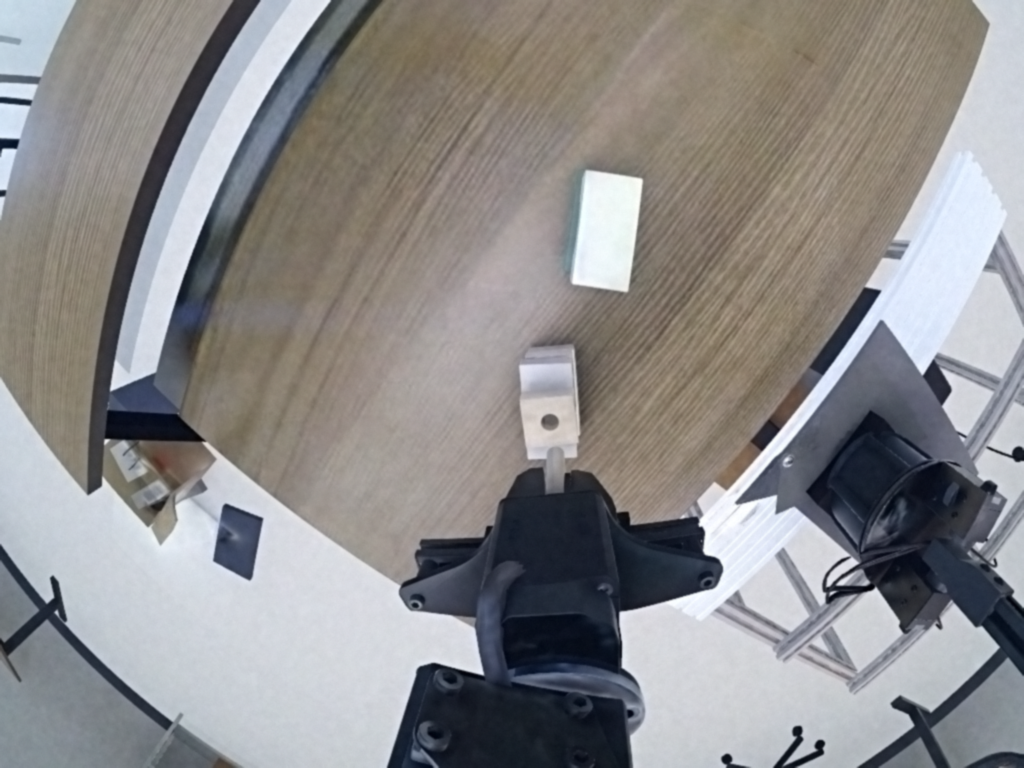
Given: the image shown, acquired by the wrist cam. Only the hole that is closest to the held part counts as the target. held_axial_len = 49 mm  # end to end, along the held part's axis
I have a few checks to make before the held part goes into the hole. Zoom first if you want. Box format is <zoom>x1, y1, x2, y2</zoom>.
<zoom>490, 390, 610, 510</zoom>
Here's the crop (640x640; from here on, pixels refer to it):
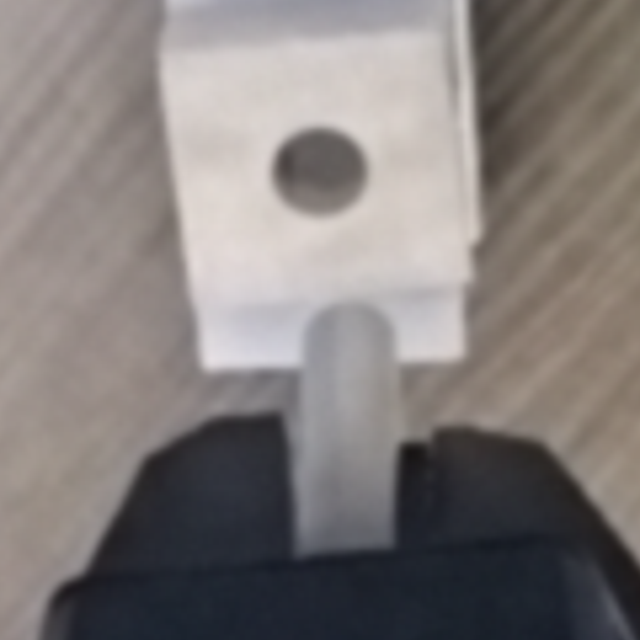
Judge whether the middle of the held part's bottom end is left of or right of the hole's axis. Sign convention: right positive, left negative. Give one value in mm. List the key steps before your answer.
Leading end at x=349, y=342, hole at x=320, y=173
Gap along the axis ≈ 32.6 mm
Pushed straight in, it lands at x=351, y=205
Its miss has a component of 32.4 px right
Scale that way ≈ 9.64 px/mm
Offset = 32.4 / 9.64 = 3.4 mm
Answer: +3.4
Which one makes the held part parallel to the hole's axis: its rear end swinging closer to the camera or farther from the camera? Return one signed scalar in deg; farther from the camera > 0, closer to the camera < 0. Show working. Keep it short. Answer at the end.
If it were straight, the held part would be seen about 26° from end-on
It's seen about 33° from end-on
Its rear end leans 33 - 26 = 7° farther from the camera, so its leading end points closer to the camera
Answer: -7
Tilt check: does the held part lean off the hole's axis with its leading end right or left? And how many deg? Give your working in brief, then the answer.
Leading end at x=349, y=342
30 mm back along its center line: x=356, y=541
If it were straight, that would be at x=345, y=503
The difference has a component of 12.6 px right
At about 12.39 px/mm, that's 12.6 / 12.39 = 1.0 mm
Its rear end leans asin(1.0 / 30) = 2° that way, so its leading end points left
Answer: left, 2°
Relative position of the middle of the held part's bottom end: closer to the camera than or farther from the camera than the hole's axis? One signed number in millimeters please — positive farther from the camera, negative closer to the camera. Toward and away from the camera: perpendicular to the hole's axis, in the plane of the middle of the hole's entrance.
+3.5
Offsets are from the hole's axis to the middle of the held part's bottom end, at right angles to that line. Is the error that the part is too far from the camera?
Yes
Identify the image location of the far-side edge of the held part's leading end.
x=347, y=381
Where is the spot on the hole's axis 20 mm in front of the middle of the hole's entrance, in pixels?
x=316, y=250
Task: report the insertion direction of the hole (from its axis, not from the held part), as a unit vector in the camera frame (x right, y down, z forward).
[0.10, -0.29, 0.95]
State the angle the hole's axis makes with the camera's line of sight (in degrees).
22°
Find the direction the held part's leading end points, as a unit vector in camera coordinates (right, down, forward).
[0.06, -0.41, 0.91]
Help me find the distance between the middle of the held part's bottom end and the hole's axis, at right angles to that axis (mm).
4.9 mm
